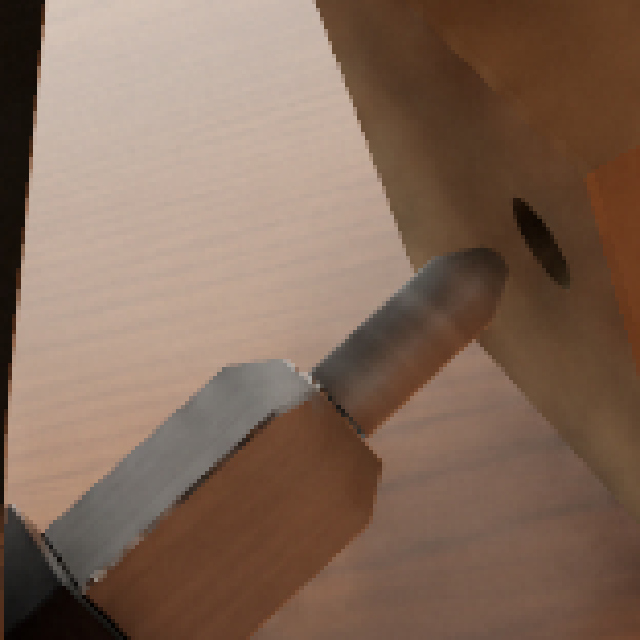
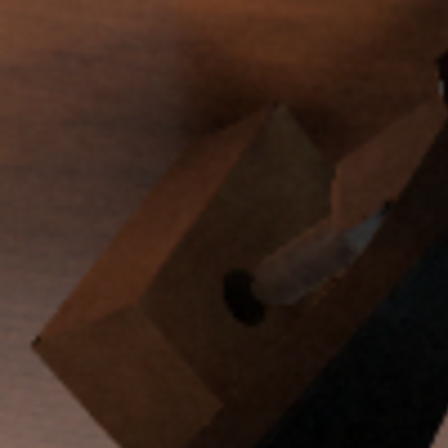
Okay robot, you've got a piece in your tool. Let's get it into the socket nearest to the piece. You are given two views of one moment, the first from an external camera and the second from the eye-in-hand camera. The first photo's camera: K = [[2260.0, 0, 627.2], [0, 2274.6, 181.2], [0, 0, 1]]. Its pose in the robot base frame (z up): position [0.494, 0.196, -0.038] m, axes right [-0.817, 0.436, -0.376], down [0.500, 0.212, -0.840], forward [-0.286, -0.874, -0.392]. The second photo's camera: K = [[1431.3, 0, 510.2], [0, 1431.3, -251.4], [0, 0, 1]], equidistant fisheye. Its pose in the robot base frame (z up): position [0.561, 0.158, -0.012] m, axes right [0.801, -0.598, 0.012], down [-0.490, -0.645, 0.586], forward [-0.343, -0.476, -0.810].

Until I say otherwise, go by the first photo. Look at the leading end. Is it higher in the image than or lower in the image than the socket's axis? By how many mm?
Higher, 1 mm

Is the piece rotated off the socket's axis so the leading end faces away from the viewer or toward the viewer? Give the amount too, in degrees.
Toward, 4°

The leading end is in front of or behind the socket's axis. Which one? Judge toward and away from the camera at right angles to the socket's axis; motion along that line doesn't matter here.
In front

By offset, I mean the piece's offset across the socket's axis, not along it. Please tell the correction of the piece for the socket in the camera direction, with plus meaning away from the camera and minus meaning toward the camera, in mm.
+1 mm

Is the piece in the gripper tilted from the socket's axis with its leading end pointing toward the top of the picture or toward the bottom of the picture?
Up

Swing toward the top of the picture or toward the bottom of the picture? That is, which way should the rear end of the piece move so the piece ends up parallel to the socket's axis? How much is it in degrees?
Up, 11°
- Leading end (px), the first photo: (498, 256)
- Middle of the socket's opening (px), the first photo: (541, 243)
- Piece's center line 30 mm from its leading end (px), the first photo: (136, 592)
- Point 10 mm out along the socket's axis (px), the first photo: (409, 324)
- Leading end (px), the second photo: (257, 294)
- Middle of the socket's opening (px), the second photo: (244, 297)
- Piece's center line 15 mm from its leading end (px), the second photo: (360, 226)
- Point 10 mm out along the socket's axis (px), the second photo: (311, 269)
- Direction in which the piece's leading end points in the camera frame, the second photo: [-0.77, 0.61, 0.18]
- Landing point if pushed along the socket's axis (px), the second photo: (237, 302)
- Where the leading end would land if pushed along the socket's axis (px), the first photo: (540, 231)
